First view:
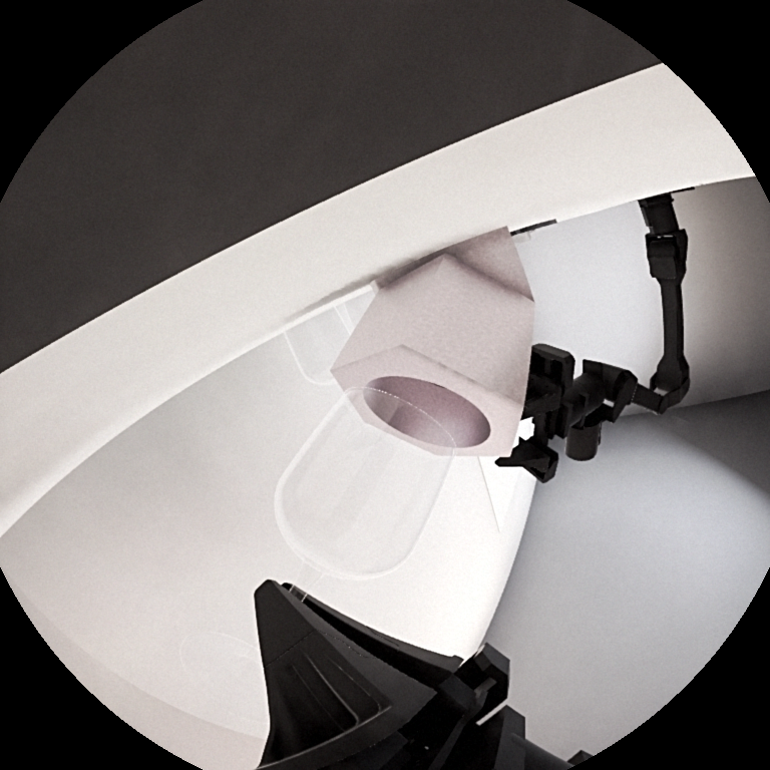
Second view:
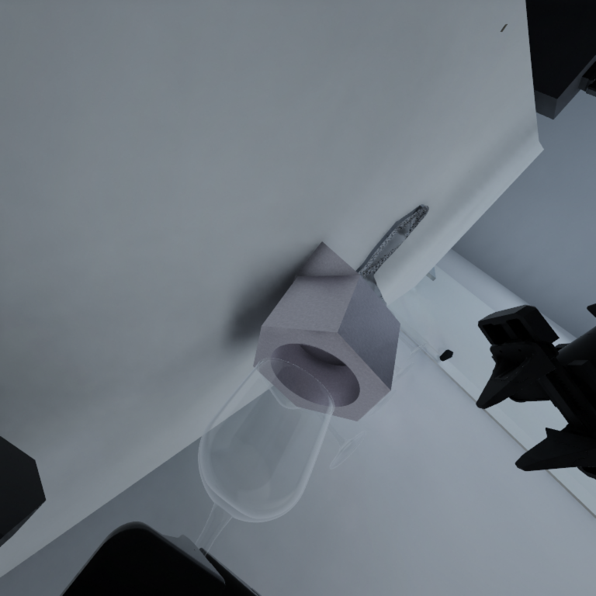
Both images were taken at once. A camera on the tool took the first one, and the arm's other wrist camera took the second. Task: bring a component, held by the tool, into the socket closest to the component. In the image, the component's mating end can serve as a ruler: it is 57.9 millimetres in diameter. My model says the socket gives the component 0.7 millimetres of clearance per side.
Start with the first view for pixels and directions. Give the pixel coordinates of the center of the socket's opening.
(424, 417)

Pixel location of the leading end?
(398, 427)

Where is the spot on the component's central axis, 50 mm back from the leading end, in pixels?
(336, 530)

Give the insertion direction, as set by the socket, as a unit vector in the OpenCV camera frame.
[0.38, -0.80, 0.46]

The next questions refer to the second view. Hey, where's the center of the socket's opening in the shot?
(312, 377)

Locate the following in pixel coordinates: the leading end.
(294, 387)

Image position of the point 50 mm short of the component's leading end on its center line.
(245, 470)

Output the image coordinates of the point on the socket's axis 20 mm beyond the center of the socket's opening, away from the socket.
(300, 405)

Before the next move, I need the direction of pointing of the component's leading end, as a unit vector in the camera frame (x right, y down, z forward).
[0.47, -0.60, 0.64]

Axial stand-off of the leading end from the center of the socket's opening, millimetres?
9.2 mm

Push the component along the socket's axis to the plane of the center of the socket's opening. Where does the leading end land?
(299, 375)

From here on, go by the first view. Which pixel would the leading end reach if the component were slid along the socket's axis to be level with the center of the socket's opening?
(405, 409)

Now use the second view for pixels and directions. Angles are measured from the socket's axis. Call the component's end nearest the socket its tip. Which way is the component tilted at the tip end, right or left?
Right

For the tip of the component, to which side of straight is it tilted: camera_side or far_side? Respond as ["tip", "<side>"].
["tip", "camera_side"]

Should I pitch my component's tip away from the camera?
Yes.

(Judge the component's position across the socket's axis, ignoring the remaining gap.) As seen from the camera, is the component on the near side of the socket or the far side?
far

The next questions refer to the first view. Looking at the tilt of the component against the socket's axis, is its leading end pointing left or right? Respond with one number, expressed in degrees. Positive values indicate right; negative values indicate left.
7

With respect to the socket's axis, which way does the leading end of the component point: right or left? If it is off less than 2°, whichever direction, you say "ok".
right
